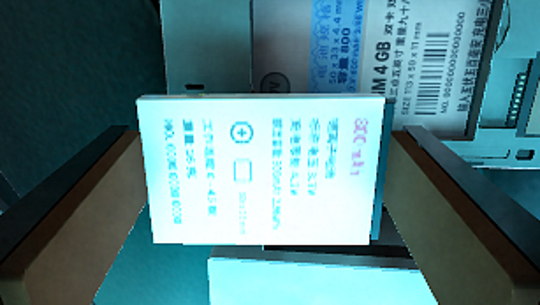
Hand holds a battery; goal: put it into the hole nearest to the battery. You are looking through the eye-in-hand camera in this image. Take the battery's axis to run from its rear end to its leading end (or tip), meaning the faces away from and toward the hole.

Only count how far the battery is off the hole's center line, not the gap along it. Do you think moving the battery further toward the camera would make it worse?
Yes
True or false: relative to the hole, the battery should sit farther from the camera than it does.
True
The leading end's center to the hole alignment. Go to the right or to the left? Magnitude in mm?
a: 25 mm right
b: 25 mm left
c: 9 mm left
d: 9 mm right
a
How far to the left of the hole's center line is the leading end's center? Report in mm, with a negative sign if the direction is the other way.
25
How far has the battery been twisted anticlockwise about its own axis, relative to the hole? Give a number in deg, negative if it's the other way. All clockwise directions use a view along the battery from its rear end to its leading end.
5
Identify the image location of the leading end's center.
x=263, y=240
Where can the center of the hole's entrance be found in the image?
x=371, y=250
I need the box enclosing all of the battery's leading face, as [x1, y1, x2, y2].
[153, 234, 376, 245]
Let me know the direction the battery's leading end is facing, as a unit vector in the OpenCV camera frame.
[0.02, 0.92, 0.38]
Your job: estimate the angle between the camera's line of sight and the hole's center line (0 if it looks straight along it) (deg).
59°
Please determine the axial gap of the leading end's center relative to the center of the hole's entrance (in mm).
4 mm
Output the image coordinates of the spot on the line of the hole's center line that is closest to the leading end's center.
x=373, y=236
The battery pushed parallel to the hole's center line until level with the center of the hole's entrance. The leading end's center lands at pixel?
x=264, y=254
